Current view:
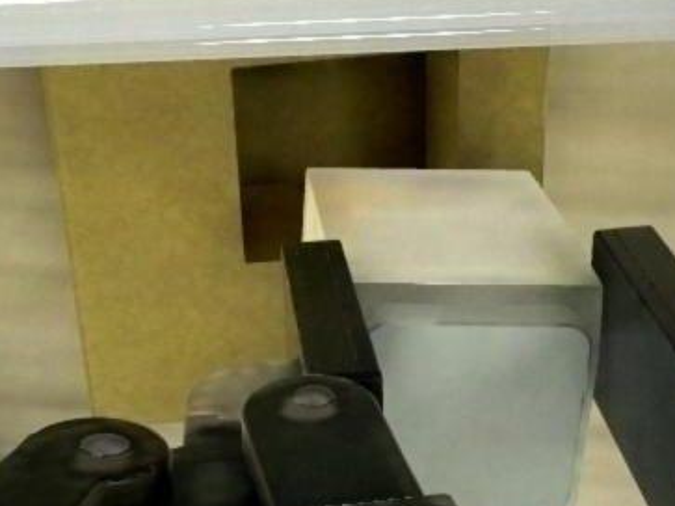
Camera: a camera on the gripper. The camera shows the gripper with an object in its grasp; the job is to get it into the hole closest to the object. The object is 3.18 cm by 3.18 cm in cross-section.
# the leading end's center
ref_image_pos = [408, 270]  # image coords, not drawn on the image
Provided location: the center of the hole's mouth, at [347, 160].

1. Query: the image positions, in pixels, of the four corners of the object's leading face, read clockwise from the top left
[305, 166], [530, 169], [505, 367], [294, 364]
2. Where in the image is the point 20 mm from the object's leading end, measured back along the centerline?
[433, 333]
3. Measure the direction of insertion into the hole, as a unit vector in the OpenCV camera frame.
[-0.01, -0.48, 0.88]
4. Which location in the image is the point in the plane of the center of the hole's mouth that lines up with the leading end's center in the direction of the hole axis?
[396, 231]
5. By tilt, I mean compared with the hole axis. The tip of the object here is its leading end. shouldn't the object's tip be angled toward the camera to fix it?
yes
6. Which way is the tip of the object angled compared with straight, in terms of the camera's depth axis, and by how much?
Away from the camera, 5.9°
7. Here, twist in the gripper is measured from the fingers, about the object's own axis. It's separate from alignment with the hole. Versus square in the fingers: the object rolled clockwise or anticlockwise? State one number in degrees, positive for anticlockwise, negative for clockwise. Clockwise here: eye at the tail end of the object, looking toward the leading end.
-4.9
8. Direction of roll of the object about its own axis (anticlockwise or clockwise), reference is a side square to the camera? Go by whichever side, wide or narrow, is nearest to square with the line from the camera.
clockwise
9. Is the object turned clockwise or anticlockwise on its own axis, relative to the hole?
clockwise
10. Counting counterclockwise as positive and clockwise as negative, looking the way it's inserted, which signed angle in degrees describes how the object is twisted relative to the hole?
-5.9°
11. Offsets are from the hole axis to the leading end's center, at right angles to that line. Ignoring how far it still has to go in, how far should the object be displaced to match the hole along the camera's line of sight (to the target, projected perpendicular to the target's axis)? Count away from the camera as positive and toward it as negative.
-14.3 mm
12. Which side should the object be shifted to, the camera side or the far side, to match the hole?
The camera side, 14.3 mm.
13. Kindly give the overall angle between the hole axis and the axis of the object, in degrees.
6.0
